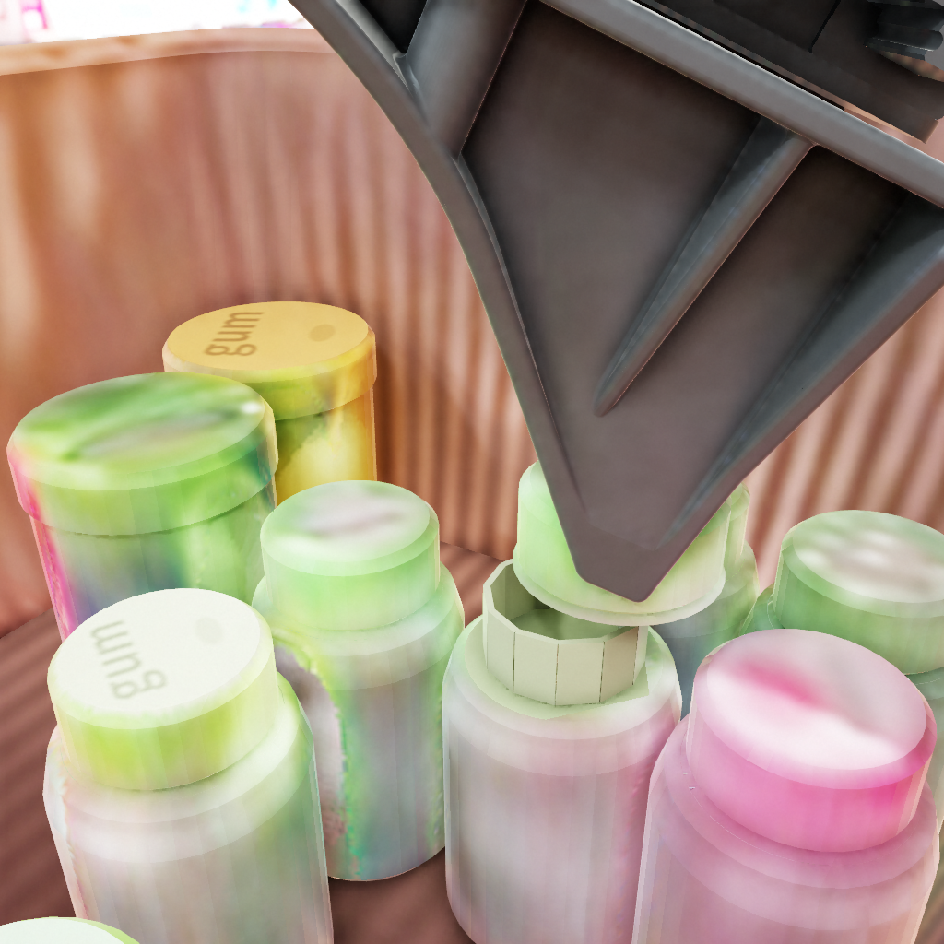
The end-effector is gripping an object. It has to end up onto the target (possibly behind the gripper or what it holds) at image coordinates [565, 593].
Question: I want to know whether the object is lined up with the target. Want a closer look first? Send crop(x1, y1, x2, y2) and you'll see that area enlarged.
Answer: crop(420, 340, 850, 770)
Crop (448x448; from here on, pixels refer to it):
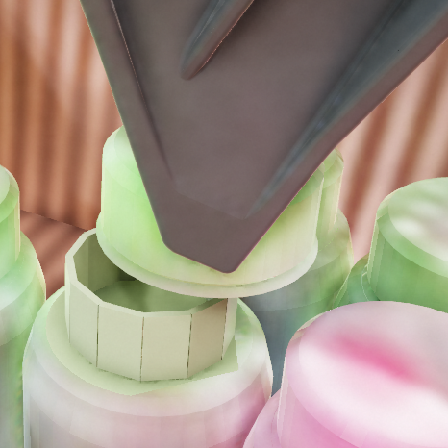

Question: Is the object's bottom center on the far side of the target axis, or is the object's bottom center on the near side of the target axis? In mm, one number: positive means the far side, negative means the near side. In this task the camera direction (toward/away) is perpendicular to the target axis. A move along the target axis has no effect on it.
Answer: 0

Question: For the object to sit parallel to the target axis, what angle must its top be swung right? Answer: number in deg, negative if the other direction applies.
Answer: 0

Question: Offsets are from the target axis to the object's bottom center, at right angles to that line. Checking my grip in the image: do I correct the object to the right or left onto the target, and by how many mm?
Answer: Left, 9 mm

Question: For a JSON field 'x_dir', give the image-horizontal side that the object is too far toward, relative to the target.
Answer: right
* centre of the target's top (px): [151, 263]
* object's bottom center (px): [205, 231]
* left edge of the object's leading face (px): [96, 222]
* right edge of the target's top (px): [240, 270]
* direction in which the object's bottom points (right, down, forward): [0.00, 0.88, 0.47]
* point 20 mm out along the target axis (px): [156, 169]
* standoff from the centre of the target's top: 8 mm
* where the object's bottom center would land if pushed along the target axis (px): [202, 268]
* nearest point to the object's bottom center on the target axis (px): [153, 226]
